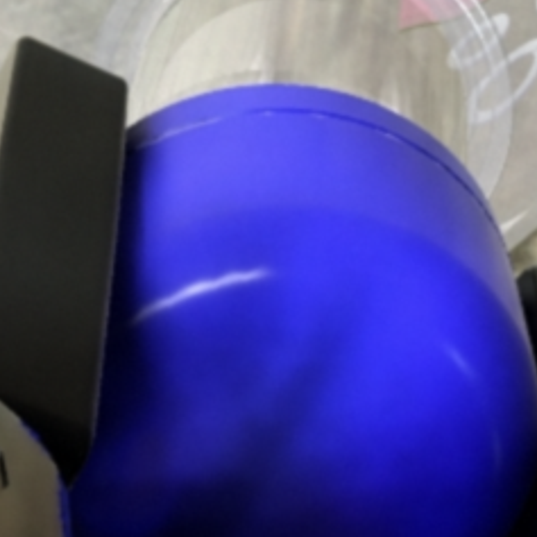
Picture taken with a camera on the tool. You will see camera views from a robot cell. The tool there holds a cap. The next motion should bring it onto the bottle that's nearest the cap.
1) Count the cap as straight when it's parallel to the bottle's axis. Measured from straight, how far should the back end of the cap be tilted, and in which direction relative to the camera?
2°, away from the camera
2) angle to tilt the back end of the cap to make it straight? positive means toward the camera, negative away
-2°
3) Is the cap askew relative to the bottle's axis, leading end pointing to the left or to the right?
Left
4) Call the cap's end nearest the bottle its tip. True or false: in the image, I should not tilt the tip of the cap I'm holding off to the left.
True
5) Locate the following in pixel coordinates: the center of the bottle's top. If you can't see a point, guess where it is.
(279,244)
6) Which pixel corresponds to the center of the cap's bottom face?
(271,303)
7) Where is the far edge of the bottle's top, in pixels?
(252,401)
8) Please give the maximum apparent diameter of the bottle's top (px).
380
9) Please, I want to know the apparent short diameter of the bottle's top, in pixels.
331
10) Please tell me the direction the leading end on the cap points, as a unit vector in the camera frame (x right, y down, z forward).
[-0.08, -0.48, 0.87]
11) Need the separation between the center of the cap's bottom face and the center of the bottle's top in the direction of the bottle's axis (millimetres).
7.3
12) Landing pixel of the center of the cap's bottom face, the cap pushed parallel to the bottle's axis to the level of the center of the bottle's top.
(280,249)
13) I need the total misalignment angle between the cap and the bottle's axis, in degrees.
7
